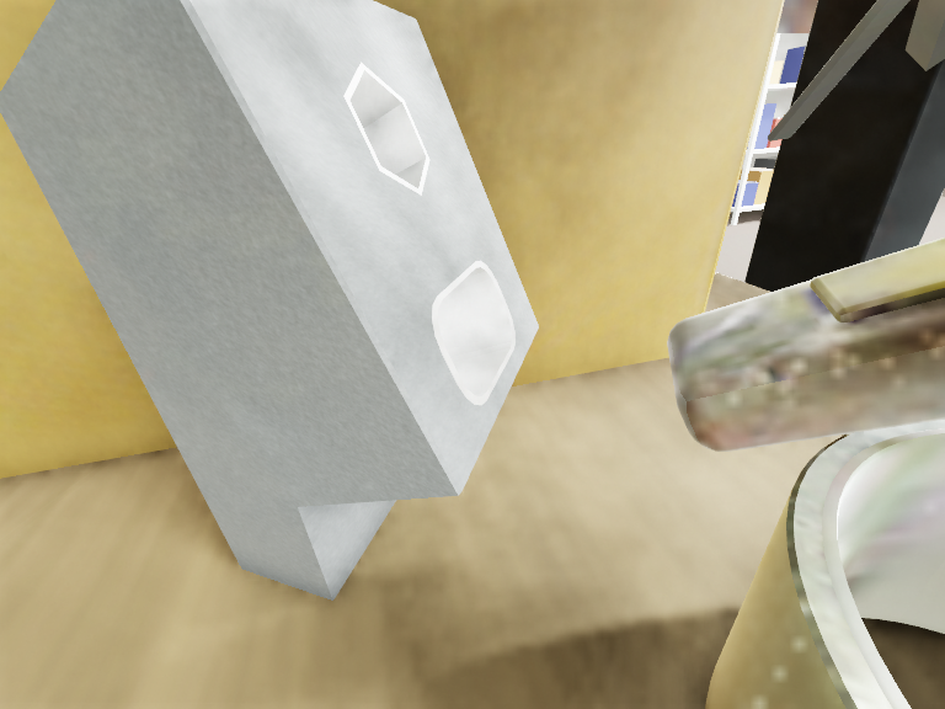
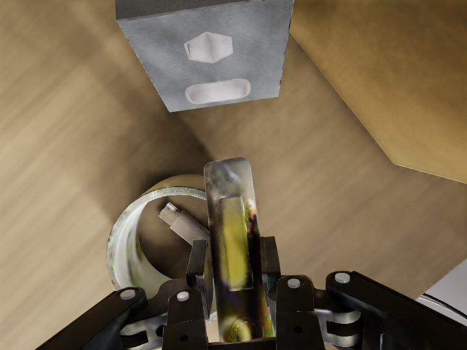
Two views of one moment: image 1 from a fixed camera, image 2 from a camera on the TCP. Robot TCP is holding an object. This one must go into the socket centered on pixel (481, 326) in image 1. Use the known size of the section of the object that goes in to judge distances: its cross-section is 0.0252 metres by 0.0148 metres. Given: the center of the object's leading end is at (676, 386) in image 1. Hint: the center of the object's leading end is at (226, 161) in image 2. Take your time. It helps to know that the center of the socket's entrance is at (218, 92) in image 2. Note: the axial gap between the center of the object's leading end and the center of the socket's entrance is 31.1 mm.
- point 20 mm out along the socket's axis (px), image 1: (579, 298)
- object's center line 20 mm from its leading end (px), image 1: (816, 353)
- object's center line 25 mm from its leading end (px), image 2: (231, 205)
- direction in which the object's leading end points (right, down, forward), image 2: [-0.11, -0.94, 0.32]
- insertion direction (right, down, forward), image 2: [-0.13, -0.96, 0.23]
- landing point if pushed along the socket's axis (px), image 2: (219, 109)
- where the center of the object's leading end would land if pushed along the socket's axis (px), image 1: (517, 413)
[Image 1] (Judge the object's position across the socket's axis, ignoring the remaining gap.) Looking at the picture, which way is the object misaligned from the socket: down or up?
Down
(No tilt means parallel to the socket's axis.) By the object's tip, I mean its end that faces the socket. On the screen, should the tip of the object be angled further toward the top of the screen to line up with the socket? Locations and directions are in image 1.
Yes
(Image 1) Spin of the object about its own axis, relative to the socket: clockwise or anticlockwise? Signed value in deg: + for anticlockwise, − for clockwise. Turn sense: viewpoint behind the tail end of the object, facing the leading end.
7
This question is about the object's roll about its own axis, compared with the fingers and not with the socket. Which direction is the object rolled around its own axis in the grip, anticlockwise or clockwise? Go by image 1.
anticlockwise
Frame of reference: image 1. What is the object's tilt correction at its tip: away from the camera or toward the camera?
The tip needs 3° toward the camera.
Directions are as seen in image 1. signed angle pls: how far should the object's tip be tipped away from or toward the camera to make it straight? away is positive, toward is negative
-3°
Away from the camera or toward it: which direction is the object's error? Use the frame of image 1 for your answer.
Away from the camera.
